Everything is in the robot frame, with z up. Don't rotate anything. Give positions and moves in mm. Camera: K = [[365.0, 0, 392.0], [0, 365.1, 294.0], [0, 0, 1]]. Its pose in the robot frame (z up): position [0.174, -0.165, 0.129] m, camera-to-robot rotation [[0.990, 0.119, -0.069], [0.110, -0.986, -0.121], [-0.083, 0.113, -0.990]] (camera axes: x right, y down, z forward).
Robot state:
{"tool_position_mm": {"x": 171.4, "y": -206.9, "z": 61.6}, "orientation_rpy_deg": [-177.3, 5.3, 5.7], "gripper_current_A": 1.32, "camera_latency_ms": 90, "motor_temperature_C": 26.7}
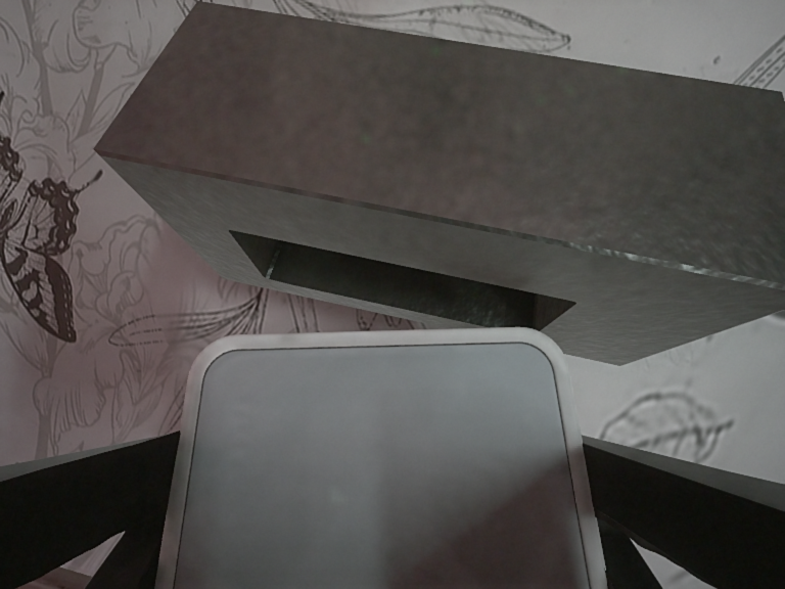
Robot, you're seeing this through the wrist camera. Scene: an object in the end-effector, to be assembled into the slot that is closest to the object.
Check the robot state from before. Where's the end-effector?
{"x": 171.4, "y": -206.9, "z": 61.6}

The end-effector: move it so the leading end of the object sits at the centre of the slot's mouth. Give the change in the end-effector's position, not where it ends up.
{"x": 1.5, "y": 11.1, "z": -4.5}

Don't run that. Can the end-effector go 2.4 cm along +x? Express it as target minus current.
{"x": 24.0, "y": 0.0, "z": 0.0}

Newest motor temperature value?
26.7 C
